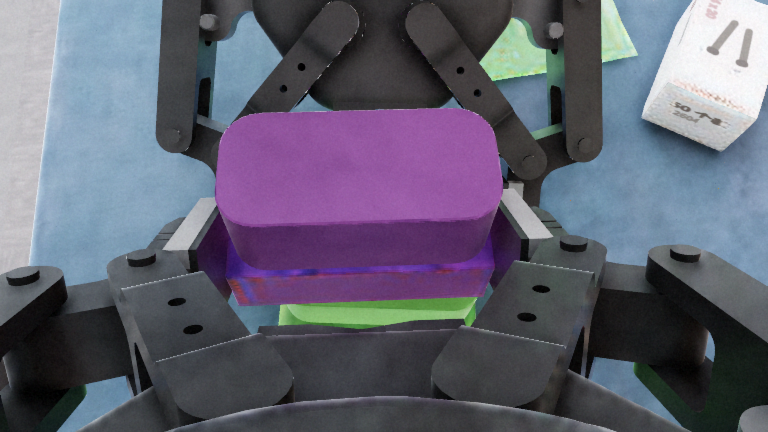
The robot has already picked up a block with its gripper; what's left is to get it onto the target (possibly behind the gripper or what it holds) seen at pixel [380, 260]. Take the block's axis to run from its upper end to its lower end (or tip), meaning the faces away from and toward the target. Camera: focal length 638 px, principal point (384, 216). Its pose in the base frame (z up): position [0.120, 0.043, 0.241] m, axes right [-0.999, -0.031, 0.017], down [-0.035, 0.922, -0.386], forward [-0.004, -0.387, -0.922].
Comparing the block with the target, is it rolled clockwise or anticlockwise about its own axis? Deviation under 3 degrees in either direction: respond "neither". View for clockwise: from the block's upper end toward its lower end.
anticlockwise
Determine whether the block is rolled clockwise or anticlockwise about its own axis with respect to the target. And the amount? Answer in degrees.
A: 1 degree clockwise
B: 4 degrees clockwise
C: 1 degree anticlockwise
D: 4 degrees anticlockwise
D
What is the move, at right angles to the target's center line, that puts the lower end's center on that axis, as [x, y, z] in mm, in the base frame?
[-5.6, -2.5, 0.0]
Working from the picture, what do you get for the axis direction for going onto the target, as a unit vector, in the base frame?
[0.00, 0.00, -1.00]
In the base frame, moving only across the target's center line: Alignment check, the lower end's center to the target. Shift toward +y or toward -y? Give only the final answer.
-y
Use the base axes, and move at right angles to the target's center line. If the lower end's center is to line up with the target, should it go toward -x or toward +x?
-x
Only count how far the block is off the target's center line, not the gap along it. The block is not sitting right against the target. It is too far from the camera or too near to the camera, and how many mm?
Too near to the camera, by 2.3 mm.
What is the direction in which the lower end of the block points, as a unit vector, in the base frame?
[0.00, 0.10, -0.99]
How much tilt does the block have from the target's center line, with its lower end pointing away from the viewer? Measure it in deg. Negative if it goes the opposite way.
-6
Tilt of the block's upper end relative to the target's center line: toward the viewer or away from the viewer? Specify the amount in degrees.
6 degrees away
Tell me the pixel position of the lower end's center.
(360, 247)
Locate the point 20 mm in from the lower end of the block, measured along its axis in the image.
(359, 212)
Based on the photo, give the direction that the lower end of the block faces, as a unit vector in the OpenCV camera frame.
[-0.02, 0.48, 0.88]
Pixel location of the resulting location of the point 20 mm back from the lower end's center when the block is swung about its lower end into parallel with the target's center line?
(359, 219)
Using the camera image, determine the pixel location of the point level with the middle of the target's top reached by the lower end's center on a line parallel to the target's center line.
(361, 268)
